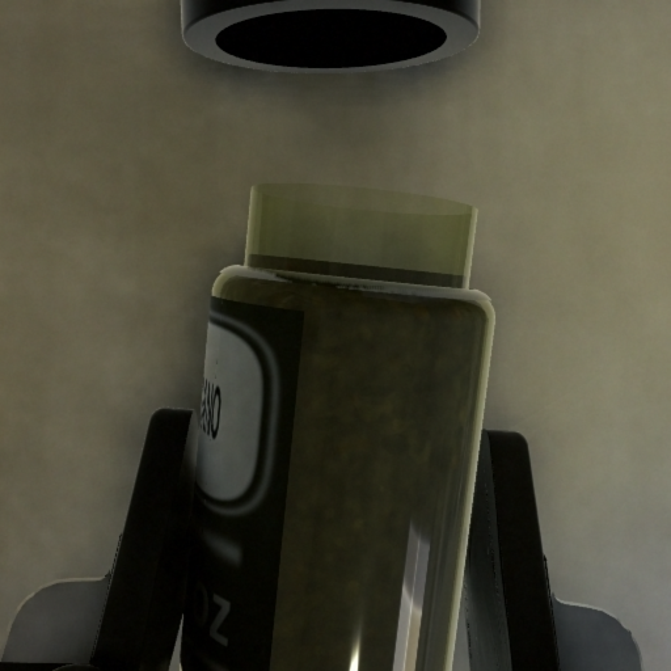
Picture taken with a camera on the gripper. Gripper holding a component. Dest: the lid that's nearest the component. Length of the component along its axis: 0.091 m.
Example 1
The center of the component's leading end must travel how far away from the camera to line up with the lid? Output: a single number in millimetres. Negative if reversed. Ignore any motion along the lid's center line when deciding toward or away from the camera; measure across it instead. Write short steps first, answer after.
Leading end at (364, 200), lid at (331, 43)
Gap along the axis ≈ 23.8 mm
Pushed straight in, it lands at (362, 37)
Its miss has a component of 5.1 px closer to the camera
Scale that way ≈ 1.71 px/mm
Offset = 5.1 / 1.71 = 3.0 mm
So: 3.0
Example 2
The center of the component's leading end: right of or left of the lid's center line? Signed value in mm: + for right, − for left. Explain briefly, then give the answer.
Leading end at (364, 200), lid at (331, 43)
Gap along the axis ≈ 23.8 mm
Pushed straight in, it lands at (362, 37)
Its miss has a component of 31.5 px right
Scale that way ≈ 6.64 px/mm
Offset = 31.5 / 6.64 = 4.7 mm
So: 4.7
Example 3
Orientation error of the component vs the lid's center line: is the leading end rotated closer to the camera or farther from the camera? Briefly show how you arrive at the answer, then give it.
If it were straight, the component would be seen about 88° from end-on
It's seen about 85° from end-on
Its tail end leans 88 - 85 = 3° closer to the camera, so its leading end points farther from the camera
So: Farther
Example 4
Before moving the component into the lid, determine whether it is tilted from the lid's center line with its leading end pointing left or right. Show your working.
Leading end at (364, 200)
50 mm back along its center line: (331, 514)
If it were straight, that would be at (366, 509)
The difference has a component of 35.6 px left
At about 6.15 px/mm, that's 35.6 / 6.15 = 5.8 mm
Its tail end leans asin(5.8 / 50) = 7° that way, so its leading end points right
So: Right
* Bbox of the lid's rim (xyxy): [216, 8, 447, 68]
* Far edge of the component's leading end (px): (361, 209)
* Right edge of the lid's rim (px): (446, 40)
